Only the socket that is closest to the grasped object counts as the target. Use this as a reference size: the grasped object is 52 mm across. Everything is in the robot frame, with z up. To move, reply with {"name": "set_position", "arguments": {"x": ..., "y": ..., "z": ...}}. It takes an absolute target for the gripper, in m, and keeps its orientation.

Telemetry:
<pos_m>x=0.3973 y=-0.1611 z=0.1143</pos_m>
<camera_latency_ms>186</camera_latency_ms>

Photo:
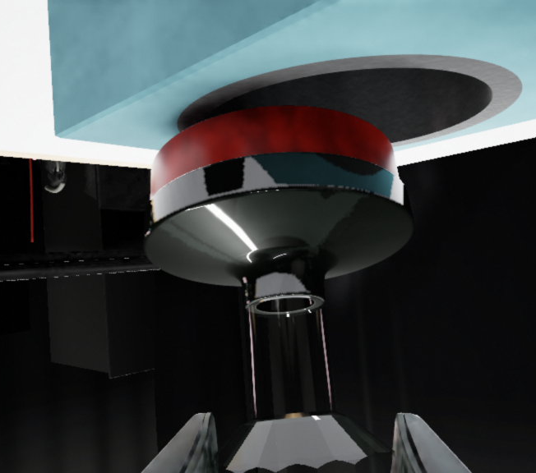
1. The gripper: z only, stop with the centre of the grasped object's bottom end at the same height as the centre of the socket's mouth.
{"name": "set_position", "arguments": {"x": 0.3973, "y": -0.1611, "z": 0.1040}}
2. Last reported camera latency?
186 ms
